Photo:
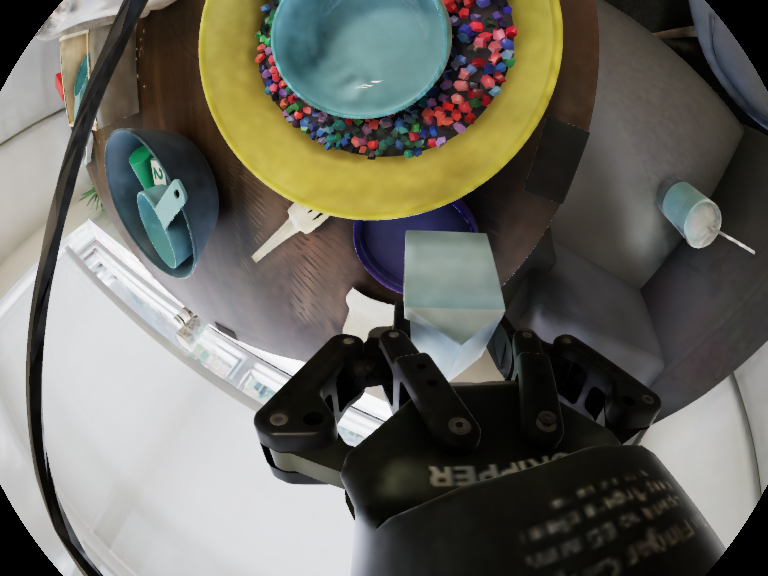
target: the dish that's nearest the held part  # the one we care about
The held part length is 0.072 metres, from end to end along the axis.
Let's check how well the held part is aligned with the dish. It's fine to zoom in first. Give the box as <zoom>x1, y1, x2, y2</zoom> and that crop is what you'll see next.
<zoom>280, 80, 610, 410</zoom>
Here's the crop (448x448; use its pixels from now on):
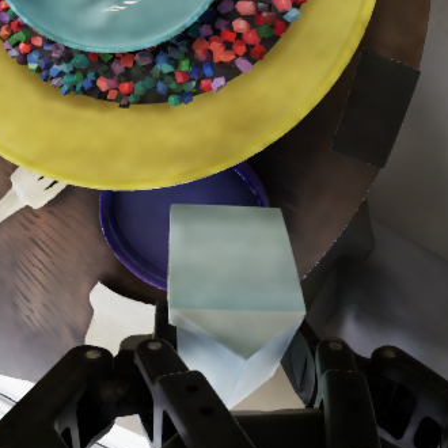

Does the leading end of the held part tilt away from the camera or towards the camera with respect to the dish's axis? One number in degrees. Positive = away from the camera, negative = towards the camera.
-5.6

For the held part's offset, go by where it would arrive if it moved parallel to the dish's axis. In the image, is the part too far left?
No

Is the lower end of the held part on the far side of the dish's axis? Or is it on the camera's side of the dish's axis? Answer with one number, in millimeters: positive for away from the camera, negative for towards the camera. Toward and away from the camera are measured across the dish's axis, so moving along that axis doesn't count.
-11.2

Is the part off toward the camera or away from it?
toward

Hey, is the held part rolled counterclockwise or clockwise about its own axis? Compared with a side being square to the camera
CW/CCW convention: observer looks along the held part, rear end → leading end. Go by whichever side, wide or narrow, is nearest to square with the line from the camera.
Clockwise

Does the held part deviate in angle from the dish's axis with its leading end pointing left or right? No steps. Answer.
Left

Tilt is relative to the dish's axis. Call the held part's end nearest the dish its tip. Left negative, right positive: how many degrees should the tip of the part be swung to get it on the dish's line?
17.8°

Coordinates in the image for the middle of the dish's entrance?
(179,228)

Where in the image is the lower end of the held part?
(219,245)

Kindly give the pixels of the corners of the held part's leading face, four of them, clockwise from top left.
(169,201), (280,207), (259,281), (167,277)

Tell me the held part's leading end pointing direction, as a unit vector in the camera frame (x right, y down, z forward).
[0.07, -0.78, 0.62]

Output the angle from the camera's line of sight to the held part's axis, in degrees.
46.2

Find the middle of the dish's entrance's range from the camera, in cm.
20.8 cm

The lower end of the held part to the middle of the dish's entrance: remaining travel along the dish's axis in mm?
14.2 mm
